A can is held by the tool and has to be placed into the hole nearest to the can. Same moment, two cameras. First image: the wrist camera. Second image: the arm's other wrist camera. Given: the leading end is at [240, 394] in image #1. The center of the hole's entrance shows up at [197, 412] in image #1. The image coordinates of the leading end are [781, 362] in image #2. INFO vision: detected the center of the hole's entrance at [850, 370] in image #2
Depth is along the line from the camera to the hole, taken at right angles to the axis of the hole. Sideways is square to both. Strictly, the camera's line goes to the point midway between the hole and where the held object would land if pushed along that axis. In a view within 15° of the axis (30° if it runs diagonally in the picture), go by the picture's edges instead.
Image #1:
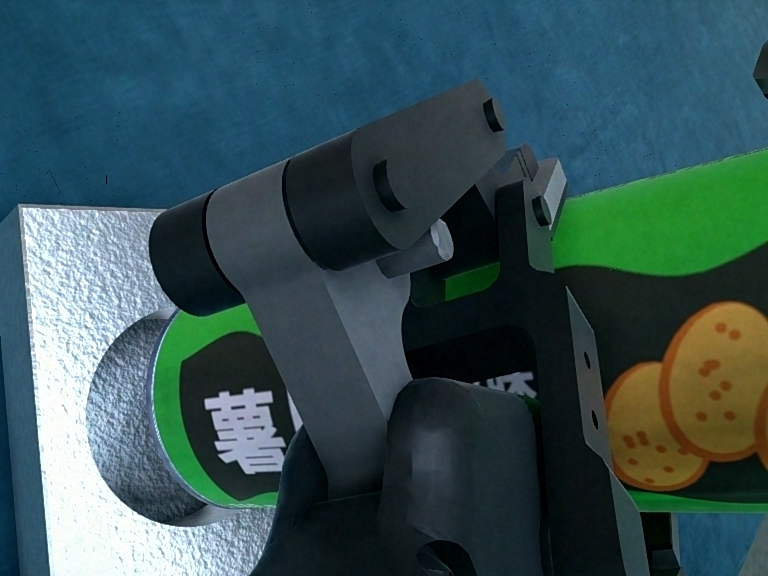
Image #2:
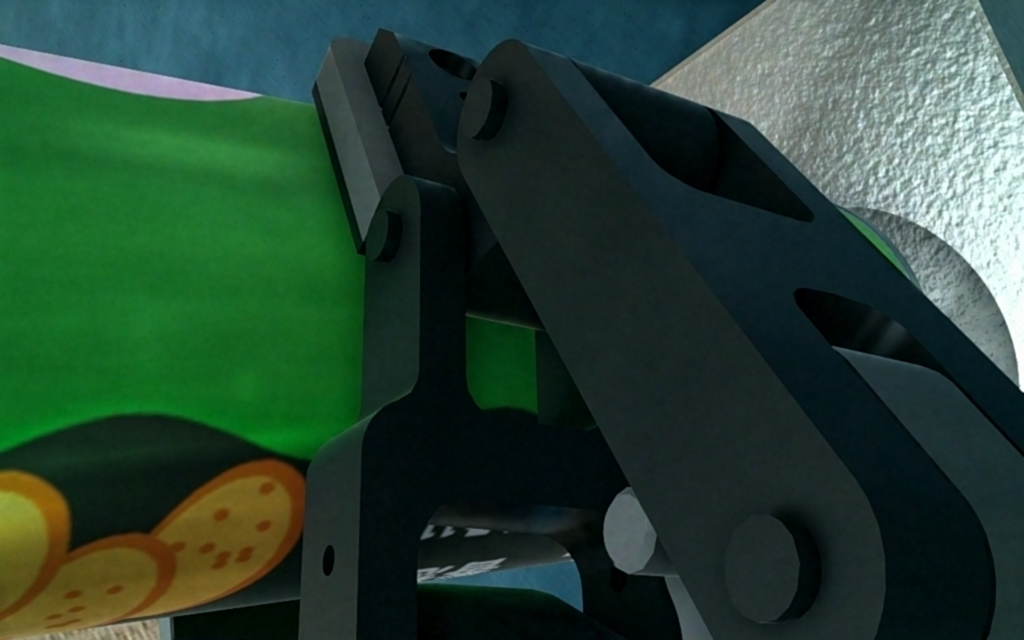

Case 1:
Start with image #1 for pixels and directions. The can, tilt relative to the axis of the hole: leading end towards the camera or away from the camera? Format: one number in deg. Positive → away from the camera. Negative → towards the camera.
-13
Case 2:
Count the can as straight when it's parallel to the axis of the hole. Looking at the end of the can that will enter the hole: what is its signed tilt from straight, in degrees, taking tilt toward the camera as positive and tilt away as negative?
13°
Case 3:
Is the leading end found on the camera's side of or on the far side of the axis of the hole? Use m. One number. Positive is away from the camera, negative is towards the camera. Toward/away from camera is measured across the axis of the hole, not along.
0.0067
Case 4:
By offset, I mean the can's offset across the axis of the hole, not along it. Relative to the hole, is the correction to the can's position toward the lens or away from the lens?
Toward the lens
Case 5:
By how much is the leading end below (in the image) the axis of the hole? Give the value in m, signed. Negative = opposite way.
-0.0035
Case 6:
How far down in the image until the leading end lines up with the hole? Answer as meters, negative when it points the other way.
0.0035
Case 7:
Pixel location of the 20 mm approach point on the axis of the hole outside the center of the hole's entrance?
[227, 408]
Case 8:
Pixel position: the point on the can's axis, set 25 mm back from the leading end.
[299, 386]
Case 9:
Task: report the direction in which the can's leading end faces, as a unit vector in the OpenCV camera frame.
[-0.79, 0.17, 0.59]
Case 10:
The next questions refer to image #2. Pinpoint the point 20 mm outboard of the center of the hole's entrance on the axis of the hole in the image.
[799, 391]
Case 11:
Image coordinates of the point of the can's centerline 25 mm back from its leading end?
[700, 360]
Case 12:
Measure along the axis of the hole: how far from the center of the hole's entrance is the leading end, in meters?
0.0166 m
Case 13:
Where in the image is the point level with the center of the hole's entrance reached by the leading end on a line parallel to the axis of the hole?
[824, 346]
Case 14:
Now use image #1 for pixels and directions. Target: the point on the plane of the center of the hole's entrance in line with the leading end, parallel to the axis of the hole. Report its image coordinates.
[215, 398]
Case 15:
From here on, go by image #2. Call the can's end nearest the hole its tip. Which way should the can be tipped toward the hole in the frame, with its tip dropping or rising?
rising
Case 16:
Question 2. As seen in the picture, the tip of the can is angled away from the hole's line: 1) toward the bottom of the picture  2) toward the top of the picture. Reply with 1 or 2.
1
